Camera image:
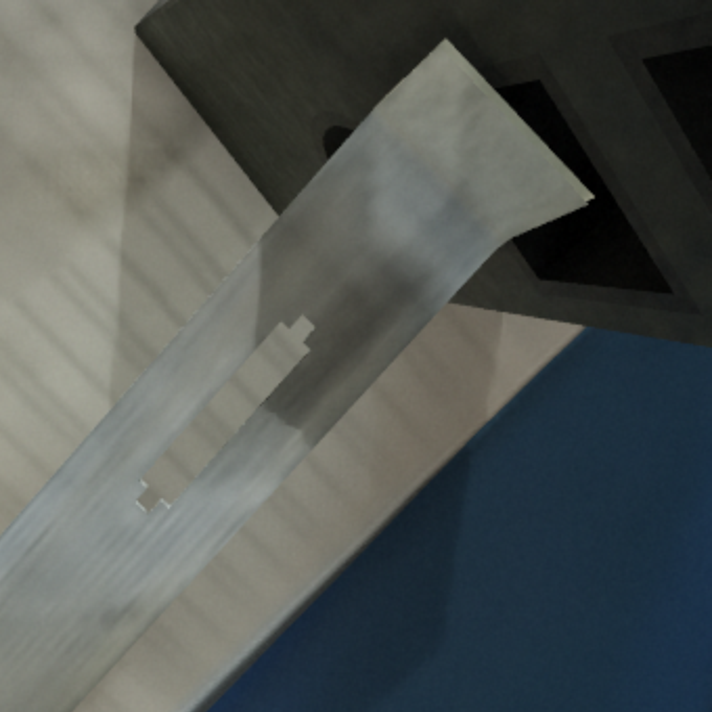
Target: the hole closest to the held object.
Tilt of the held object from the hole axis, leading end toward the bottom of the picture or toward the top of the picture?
up
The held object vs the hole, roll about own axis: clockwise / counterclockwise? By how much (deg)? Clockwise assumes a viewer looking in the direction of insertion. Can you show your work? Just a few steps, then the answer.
Across its leading end, its midline runs from [408, 74] to [545, 219]
Matched to the hole, that would run from [418, 68] to [534, 221]
So it's rolled about 13° counterclockwise
=> 13° counterclockwise
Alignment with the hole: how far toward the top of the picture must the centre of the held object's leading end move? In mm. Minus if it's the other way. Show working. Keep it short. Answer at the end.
Leading end at [478, 147], hole at [539, 193]
Gap along the axis ≈ 1.9 mm
Pushed straight in, it lands at [493, 132]
Its miss has a component of 75.6 px toward the top of the picture
Scale that way ≈ 10.5 px/mm
Offset = 75.6 / 10.5 = 7.2 mm
=> -7.2
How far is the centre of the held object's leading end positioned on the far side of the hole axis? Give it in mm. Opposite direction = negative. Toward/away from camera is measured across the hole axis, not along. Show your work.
Leading end at [478, 147], hole at [539, 193]
Gap along the axis ≈ 1.9 mm
Pushed straight in, it lands at [493, 132]
Its miss has a component of 8.2 px to the near side
Scale that way ≈ 4.67 px/mm
Offset = 8.2 / 4.67 = 1.8 mm
=> -1.8
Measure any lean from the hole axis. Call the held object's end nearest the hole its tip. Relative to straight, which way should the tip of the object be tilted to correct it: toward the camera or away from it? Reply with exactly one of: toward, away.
toward
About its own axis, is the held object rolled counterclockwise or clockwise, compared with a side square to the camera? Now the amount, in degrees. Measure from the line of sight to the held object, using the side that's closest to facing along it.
7° clockwise
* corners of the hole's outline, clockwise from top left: [418, 104], [539, 79], [674, 294], [538, 279]
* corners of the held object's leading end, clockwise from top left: [376, 105], [445, 38], [595, 197], [504, 237]
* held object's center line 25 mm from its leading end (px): [294, 352]
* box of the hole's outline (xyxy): [418, 79, 674, 294]
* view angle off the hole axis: 68°
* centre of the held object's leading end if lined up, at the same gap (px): [523, 208]
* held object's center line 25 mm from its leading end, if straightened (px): [278, 341]
